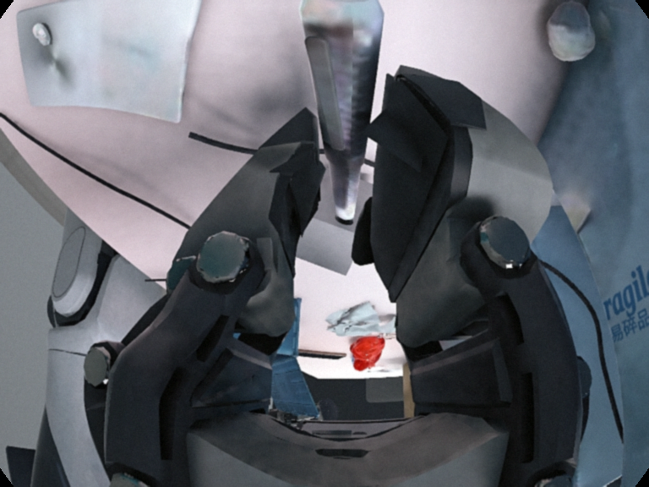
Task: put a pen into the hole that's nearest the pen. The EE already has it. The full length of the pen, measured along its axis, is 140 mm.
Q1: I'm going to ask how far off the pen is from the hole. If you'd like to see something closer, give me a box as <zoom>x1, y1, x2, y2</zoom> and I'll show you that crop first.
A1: <zoom>310, 140, 410, 240</zoom>
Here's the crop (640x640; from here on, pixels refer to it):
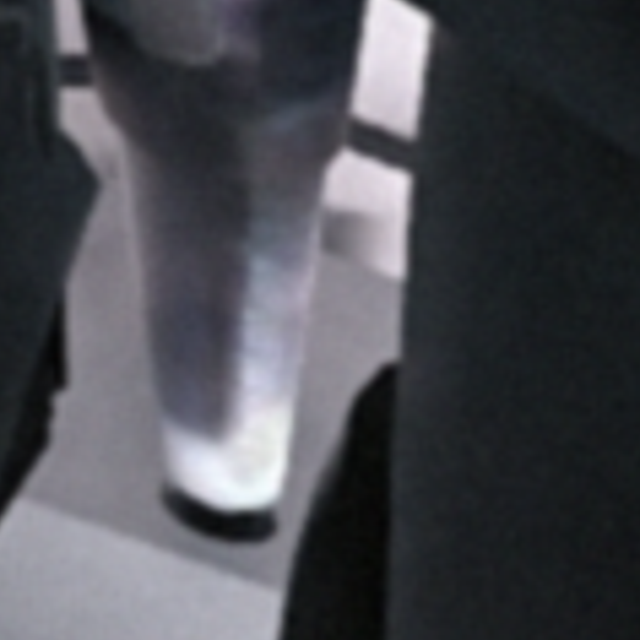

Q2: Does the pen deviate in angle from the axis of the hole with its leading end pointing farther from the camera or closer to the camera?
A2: Farther

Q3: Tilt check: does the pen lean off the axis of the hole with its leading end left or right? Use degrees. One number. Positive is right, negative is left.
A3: 4
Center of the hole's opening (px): (218, 509)
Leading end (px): (222, 496)
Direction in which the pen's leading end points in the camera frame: [0.08, 0.12, 0.99]
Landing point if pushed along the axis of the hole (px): (218, 510)
